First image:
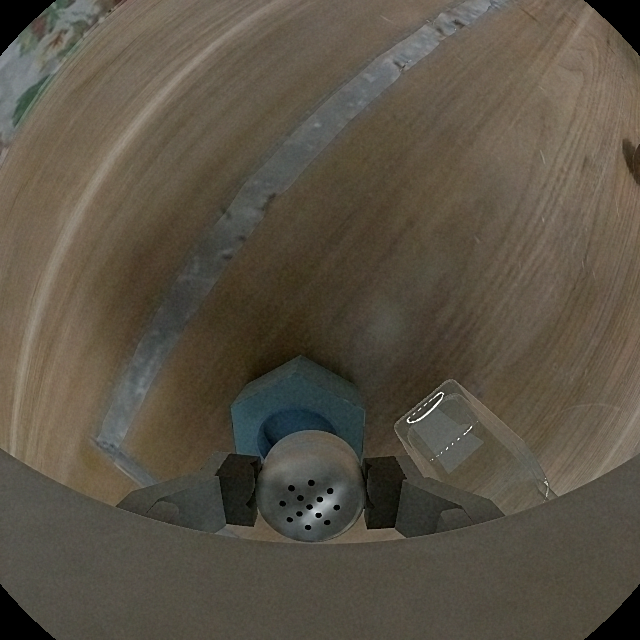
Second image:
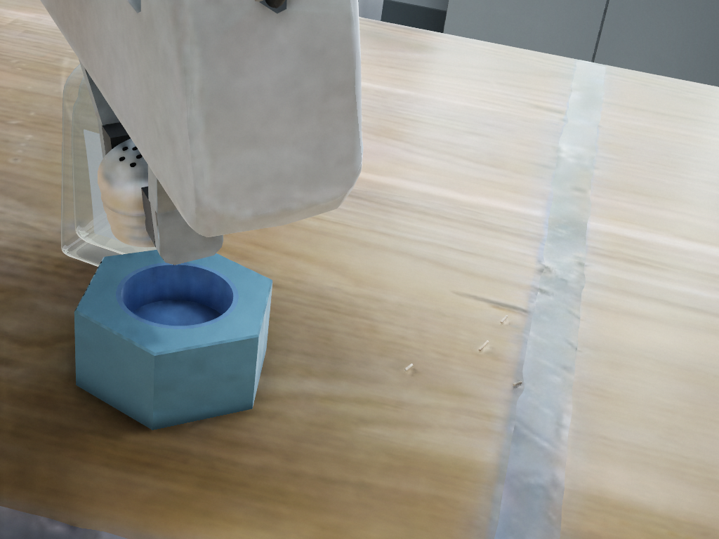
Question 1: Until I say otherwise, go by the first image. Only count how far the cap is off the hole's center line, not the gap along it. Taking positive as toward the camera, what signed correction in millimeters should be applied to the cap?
-3 mm

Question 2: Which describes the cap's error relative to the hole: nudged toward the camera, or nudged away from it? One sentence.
It's nudged toward the camera.

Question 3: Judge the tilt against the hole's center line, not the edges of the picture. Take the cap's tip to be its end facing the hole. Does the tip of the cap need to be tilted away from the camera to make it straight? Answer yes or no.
no

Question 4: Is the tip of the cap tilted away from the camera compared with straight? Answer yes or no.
yes

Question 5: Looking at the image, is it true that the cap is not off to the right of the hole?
No

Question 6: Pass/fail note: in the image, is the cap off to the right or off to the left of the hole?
Off to the right
